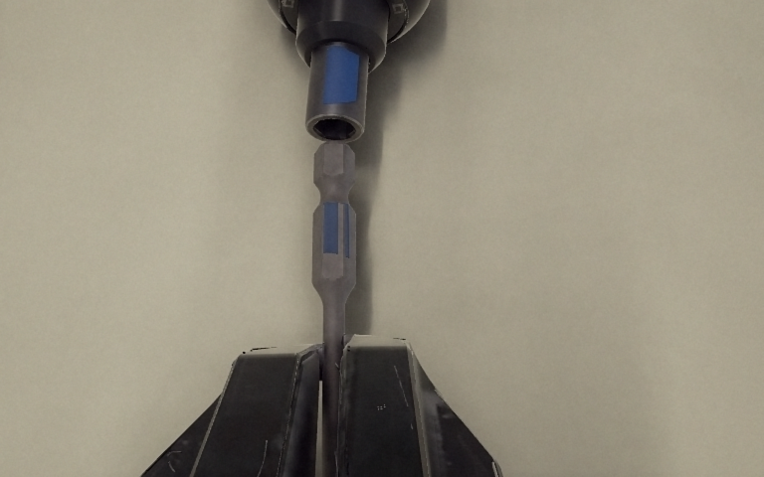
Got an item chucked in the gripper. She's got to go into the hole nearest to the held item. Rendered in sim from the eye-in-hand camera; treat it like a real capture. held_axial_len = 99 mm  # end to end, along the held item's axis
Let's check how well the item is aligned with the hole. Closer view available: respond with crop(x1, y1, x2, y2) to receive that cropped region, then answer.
crop(220, 90, 480, 350)
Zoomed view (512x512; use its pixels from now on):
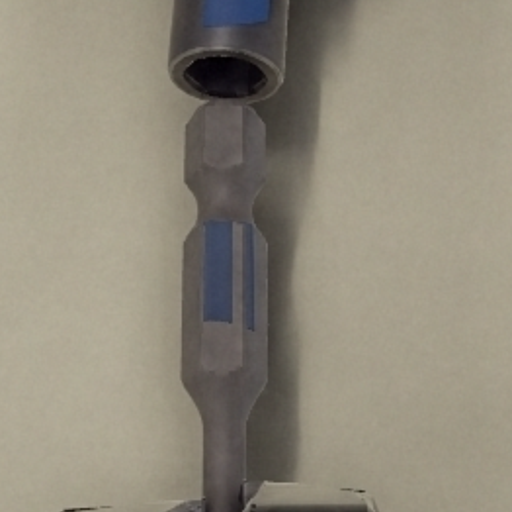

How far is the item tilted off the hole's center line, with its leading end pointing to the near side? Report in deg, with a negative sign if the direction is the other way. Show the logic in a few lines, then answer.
If it were straight, the item would be seen about 62° from end-on
It's seen about 58° from end-on
Its tail end leans 62 - 58 = 4° to the near side, so its leading end points to the far side
So: -4
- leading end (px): (225, 115)
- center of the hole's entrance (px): (225, 77)
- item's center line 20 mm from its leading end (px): (224, 321)
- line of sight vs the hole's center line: 61°
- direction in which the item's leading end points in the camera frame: [-0.03, -0.91, 0.42]
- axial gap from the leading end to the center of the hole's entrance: 2.7 mm
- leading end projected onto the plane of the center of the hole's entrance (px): (227, 87)
